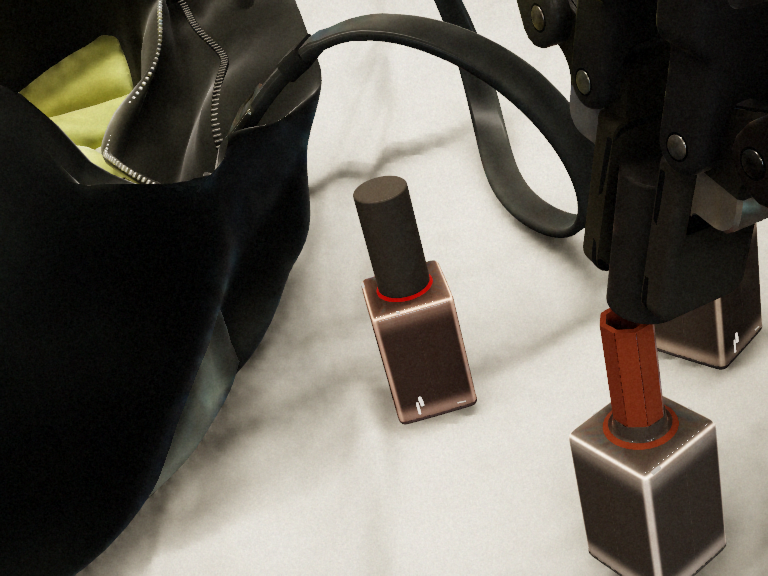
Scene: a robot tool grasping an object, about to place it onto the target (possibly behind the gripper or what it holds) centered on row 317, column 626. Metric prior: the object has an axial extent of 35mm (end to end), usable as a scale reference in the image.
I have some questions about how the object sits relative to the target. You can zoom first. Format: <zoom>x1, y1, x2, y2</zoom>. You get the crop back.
<zoom>540, 220, 710, 390</zoom>
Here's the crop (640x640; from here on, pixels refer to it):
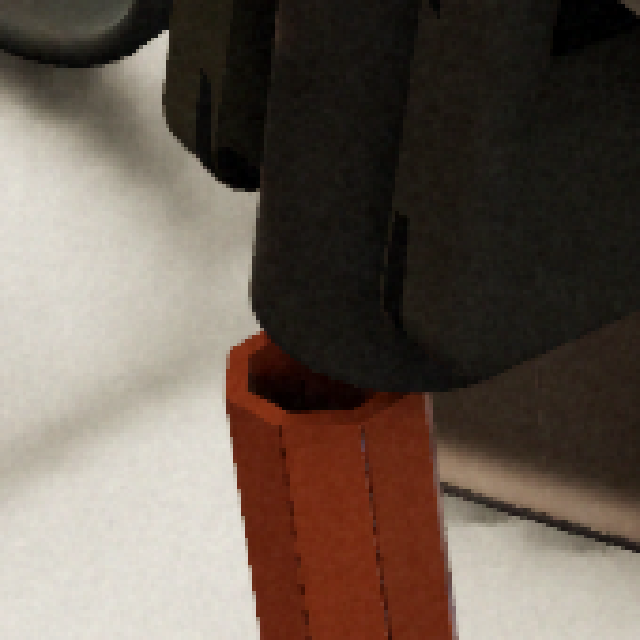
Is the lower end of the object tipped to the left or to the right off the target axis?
left
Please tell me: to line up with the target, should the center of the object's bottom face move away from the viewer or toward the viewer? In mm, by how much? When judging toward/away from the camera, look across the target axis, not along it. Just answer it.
away, 6.2 mm
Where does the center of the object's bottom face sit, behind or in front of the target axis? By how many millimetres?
in front, 6.2 mm
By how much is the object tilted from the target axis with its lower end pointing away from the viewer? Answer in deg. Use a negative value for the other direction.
5
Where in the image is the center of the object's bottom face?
(394, 304)
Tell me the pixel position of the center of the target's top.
(323, 368)
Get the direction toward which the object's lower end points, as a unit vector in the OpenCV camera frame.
[0.05, 0.79, 0.61]
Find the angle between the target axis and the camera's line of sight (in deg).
55 degrees
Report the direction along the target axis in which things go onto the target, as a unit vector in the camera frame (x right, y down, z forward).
[0.22, 0.82, 0.52]
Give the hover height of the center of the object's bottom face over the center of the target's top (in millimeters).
8.4 mm
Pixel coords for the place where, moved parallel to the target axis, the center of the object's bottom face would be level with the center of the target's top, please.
(408, 418)
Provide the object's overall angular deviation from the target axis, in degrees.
12 degrees
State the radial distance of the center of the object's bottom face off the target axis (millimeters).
7.8 mm
